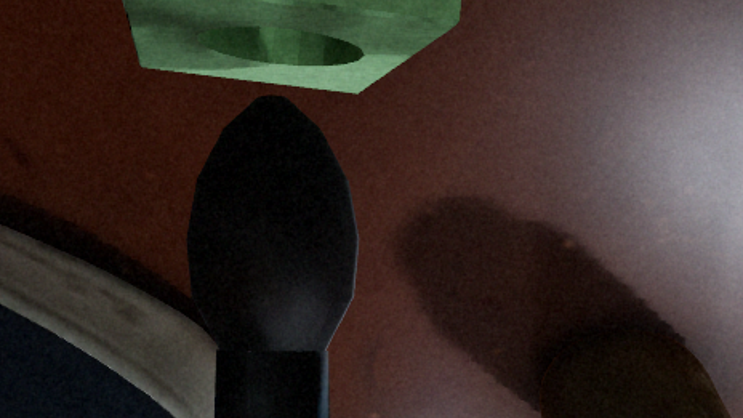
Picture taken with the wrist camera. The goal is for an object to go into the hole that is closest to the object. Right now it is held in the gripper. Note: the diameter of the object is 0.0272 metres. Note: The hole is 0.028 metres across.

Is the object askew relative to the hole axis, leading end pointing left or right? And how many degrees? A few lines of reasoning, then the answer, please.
Leading end at [271, 99]
30 mm back along its center line: [272, 285]
If it were straight, that would be at [252, 284]
The difference has a component of 19.6 px right
At about 6.37 px/mm, that's 19.6 / 6.37 = 3.1 mm
Its tail end leans asin(3.1 / 30) = 6° that way, so its leading end points left
Answer: left, 6°
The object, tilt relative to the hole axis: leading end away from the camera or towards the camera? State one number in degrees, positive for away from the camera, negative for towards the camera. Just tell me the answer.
8
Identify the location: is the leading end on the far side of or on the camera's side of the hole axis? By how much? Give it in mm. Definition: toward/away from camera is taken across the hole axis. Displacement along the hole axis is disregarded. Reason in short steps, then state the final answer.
Leading end at [271, 99], hole at [280, 48]
Gap along the axis ≈ 8.8 mm
Pushed straight in, it lands at [277, 47]
Its miss has a component of 0.1 px towards the camera
Scale that way ≈ 1.29 px/mm
Offset = 0.1 / 1.29 = 0.1 mm
Answer: camera's side, 0.1 mm
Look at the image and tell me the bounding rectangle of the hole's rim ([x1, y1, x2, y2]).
[197, 26, 363, 66]
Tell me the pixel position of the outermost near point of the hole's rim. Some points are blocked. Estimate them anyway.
[282, 28]
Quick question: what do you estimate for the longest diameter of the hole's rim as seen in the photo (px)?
167 px
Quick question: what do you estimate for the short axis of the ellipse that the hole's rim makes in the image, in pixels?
36 px
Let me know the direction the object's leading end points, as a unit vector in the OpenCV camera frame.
[0.01, -0.96, 0.28]
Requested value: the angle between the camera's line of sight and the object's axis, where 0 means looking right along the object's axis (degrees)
74°
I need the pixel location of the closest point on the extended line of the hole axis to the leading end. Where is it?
[274, 100]
